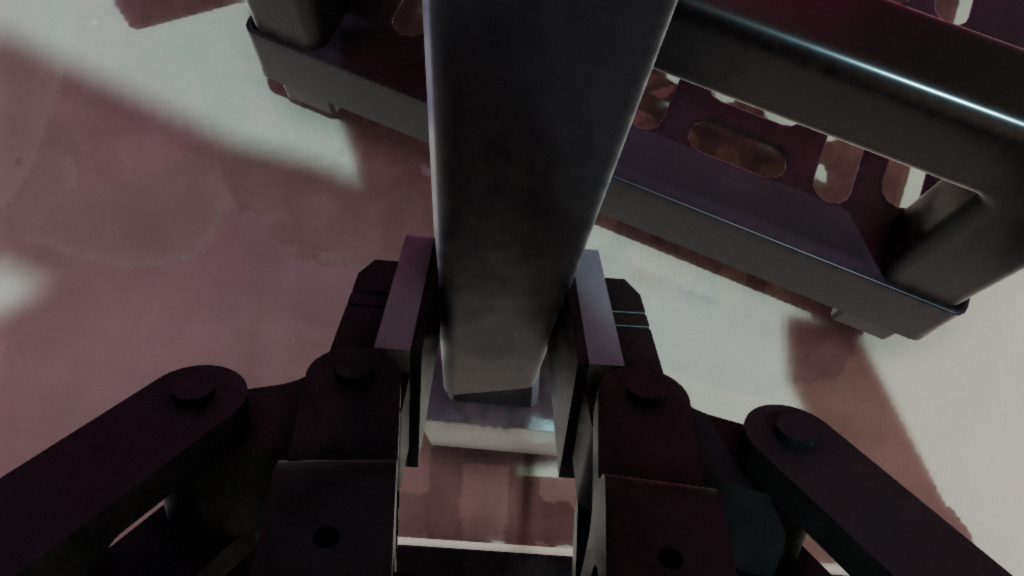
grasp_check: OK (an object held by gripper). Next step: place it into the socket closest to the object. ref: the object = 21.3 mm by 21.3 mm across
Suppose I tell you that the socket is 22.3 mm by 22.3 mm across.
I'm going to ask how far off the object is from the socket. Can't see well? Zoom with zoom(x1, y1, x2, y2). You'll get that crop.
zoom(330, 150, 620, 440)
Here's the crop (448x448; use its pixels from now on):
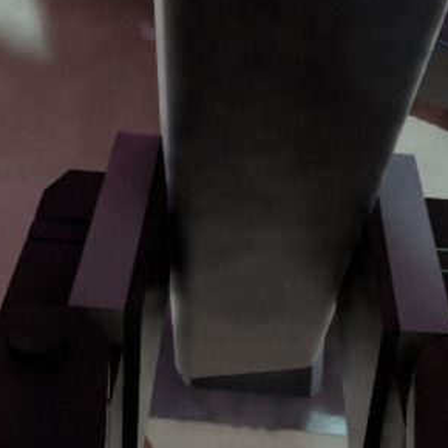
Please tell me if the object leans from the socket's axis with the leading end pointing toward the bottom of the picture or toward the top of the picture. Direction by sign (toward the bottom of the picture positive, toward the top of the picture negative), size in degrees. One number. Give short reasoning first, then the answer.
Leading end at [241, 305]
50 mm back along its center line: [259, 169]
If it were straight, that would be at [245, 199]
The difference has a component of 30.6 px toward the top of the picture
At about 8.36 px/mm, that's 30.6 / 8.36 = 3.7 mm
Its top leans asin(3.7 / 50) = 4° that way, so its leading end points toward the bottom of the picture
So: 4
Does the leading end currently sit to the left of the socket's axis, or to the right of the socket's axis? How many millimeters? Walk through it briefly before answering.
Leading end at [241, 305], socket at [256, 323]
Gap along the axis ≈ 10.3 mm
Pushed straight in, it lands at [240, 321]
Its miss has a component of 15.6 px left
Scale that way ≈ 6.21 px/mm
Offset = 15.6 / 6.21 = 2.5 mm
So: Left, 2.5 mm
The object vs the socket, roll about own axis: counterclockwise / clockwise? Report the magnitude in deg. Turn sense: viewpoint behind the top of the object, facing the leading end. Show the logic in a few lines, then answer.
Across its leading end, its midline runs from [171, 311] to [310, 300]
Matched to the socket, that would run from [171, 299] to [310, 312]
So it's rolled about 11° counterclockwise
So: Counterclockwise, 11 deg
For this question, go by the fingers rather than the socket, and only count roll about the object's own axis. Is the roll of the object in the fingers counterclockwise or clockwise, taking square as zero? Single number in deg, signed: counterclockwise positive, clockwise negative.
9
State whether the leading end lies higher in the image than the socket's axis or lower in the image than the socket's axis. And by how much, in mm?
Higher, 0.4 mm
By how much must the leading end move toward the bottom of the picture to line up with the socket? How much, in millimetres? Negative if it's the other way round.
0.4
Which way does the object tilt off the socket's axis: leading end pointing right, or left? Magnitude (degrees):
Left, 2 deg
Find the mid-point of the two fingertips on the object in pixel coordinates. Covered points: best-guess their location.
[258, 241]
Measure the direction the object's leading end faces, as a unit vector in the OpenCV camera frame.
[-0.07, 0.38, 0.92]
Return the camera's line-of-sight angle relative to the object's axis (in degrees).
18 deg
